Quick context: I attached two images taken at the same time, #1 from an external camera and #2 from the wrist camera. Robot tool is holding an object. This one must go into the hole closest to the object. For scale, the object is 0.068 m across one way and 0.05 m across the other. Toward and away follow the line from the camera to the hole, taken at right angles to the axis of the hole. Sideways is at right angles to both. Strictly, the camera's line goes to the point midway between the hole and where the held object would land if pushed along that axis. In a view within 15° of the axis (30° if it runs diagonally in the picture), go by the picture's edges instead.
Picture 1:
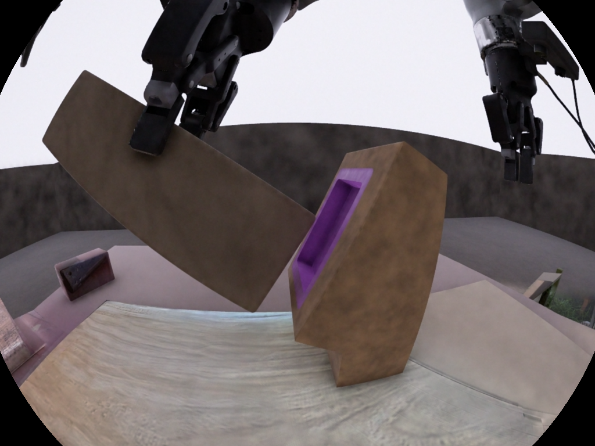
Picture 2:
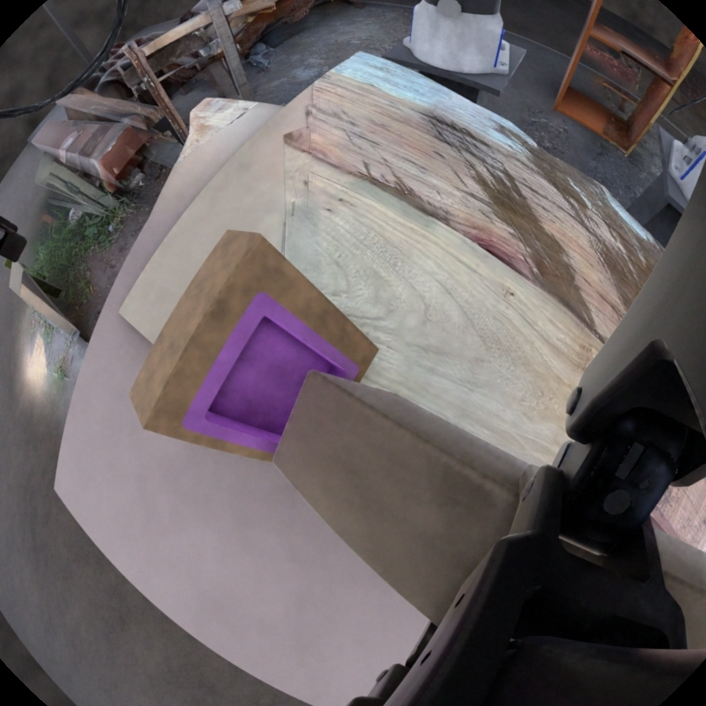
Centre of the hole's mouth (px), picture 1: [323, 229]
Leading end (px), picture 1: [281, 259]
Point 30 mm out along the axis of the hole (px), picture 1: [280, 209]
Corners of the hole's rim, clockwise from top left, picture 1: [337, 178], [363, 182], [303, 294], [296, 259]
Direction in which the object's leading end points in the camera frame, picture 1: [0.82, 0.54, 0.17]
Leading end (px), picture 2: [339, 424]
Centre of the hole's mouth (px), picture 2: [285, 392]
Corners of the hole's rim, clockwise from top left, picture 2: [265, 312], [348, 372], [301, 449], [202, 419]
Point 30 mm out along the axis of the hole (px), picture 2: [327, 423]
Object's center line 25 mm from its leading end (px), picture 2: [370, 448]
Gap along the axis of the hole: 0.0158 m
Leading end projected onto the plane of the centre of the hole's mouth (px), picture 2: [319, 411]
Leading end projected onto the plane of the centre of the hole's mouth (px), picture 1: [302, 268]

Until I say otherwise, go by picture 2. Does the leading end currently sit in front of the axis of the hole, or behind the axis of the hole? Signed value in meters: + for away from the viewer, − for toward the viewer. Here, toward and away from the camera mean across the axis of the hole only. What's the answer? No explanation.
+0.0304

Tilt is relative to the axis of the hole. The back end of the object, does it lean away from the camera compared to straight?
No

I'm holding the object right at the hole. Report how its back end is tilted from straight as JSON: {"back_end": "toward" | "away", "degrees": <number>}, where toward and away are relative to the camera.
{"back_end": "toward", "degrees": 8}

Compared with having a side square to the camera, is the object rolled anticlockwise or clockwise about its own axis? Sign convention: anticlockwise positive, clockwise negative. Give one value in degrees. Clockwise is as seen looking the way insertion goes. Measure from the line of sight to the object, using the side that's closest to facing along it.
+20

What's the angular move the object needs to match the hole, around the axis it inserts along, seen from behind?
12 degrees clockwise

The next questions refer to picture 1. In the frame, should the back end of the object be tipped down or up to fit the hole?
down

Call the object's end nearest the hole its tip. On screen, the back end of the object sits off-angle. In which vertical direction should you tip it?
Down
